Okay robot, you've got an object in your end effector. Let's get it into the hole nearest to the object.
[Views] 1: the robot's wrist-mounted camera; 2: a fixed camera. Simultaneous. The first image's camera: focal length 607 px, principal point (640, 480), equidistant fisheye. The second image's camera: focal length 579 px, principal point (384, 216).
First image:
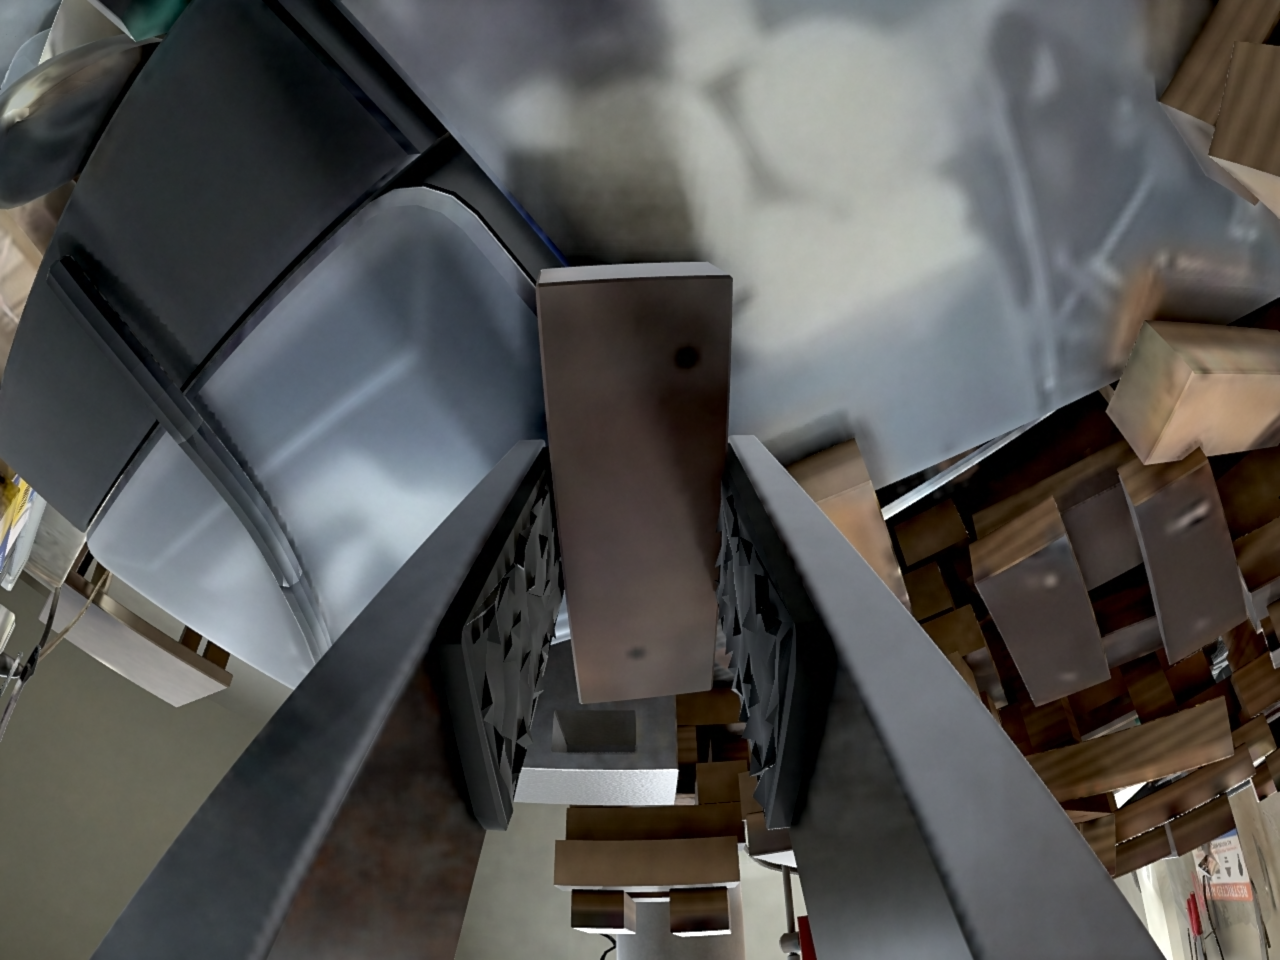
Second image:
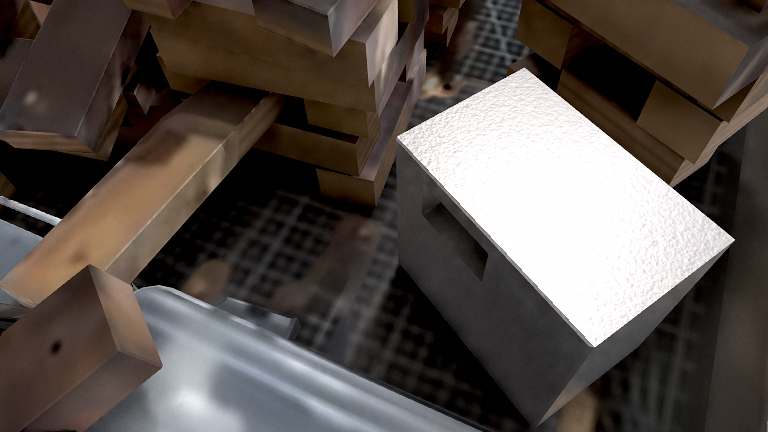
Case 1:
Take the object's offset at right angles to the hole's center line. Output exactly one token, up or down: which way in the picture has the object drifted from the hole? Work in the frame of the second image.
up

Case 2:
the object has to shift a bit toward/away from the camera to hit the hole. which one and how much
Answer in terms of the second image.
away, 6.3 mm

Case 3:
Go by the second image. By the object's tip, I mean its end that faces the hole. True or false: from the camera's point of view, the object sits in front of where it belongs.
True

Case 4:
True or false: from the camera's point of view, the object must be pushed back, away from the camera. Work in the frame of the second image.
True

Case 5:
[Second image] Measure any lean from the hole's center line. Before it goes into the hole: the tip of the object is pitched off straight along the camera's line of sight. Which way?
Toward the lens

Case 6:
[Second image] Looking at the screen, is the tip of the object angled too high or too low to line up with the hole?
Too high
